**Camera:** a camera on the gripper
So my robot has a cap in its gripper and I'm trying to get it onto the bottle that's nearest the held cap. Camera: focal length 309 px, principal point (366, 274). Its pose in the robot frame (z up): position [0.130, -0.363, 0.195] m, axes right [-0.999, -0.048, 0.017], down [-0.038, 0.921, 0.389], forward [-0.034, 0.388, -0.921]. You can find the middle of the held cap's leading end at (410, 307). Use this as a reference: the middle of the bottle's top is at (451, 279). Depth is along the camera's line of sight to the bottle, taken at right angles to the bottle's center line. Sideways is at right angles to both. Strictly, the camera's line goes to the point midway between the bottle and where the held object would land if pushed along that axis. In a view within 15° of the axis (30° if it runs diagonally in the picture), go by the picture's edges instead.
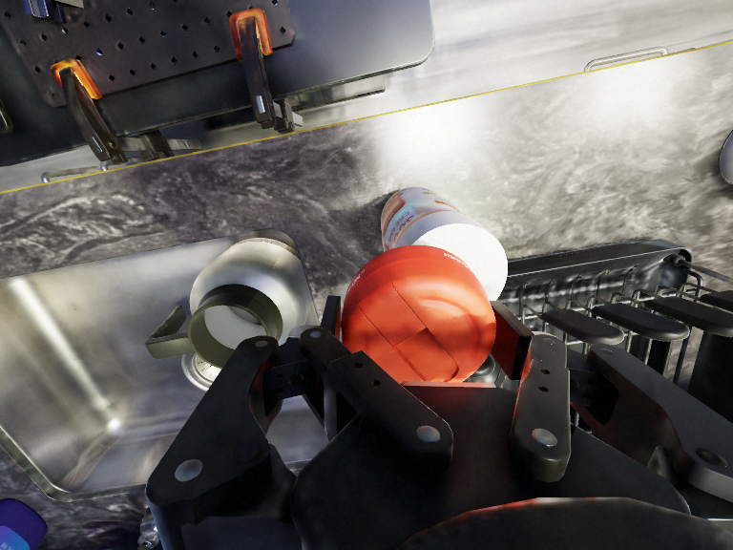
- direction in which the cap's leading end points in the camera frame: [-0.01, -0.49, 0.87]
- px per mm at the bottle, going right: 1.7
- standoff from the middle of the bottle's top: 19 mm
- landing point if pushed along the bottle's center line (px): (405, 291)
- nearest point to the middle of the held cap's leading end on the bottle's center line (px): (460, 293)
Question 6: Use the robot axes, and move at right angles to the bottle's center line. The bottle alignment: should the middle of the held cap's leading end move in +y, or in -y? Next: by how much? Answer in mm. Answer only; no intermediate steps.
-y, 9 mm
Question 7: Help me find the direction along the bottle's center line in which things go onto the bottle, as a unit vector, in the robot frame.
[0.00, 0.00, -1.00]
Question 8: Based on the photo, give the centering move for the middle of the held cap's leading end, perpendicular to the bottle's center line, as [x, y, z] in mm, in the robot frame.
[-26.4, -9.5, 0.0]
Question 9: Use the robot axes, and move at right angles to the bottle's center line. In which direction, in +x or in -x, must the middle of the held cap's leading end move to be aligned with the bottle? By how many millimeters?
-x, 26 mm
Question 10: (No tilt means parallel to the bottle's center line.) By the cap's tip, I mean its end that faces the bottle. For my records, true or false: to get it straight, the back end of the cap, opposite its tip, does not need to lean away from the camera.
True
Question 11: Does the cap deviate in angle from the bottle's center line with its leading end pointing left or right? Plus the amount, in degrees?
right, 3°
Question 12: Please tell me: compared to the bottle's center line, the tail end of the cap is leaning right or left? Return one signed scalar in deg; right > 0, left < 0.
-3
